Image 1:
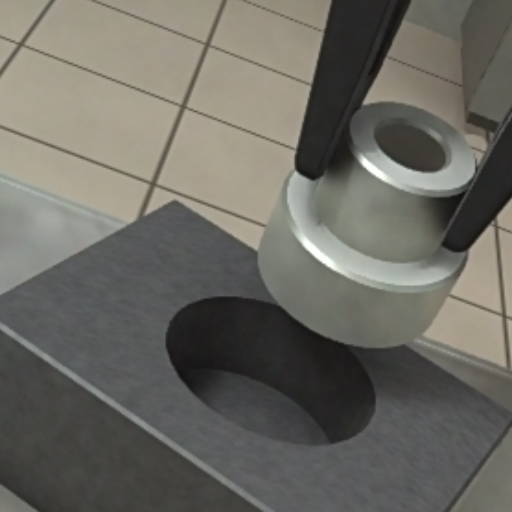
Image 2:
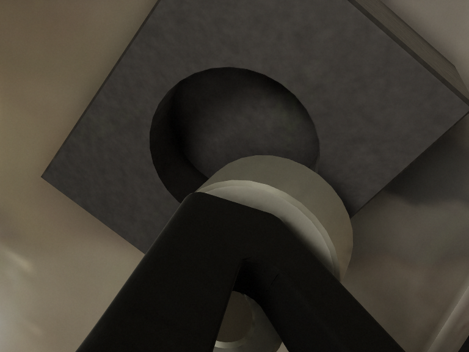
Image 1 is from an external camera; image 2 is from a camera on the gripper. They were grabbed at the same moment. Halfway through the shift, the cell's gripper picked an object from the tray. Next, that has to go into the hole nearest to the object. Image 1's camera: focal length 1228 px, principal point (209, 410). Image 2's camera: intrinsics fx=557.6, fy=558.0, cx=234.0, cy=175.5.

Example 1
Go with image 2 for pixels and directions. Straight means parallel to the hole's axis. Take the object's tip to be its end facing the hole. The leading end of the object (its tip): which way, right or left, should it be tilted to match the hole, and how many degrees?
Left, 10°

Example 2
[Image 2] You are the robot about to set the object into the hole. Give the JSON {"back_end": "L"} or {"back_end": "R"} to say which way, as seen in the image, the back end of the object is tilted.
{"back_end": "L"}

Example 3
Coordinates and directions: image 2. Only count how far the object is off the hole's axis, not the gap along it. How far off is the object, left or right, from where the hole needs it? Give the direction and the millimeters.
12.1 mm right

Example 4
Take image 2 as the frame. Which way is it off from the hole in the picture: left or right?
Right

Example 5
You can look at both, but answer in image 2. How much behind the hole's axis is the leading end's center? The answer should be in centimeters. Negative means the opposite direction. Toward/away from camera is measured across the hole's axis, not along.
0.60

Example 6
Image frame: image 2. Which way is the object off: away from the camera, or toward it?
away

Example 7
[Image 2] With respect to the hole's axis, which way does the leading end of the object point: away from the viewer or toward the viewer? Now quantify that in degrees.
Away, 1 degree

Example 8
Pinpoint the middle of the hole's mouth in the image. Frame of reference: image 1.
(272, 366)

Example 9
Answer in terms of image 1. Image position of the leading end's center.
(348, 276)

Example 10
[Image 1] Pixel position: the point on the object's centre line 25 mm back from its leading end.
(410, 150)

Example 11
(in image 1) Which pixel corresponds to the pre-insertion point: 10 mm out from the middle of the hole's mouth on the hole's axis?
(296, 315)

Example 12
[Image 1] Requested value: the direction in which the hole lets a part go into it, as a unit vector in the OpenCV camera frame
[-0.32, 0.73, 0.61]

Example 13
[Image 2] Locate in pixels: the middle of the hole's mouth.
(232, 152)

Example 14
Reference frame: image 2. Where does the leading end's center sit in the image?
(271, 231)

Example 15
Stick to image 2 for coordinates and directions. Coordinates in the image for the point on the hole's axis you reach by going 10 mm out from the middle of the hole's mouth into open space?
(221, 174)

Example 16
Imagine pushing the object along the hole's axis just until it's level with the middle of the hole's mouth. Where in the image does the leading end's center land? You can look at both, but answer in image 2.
(280, 198)

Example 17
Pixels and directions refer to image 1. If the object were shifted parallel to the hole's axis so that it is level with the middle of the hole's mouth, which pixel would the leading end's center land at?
(318, 338)
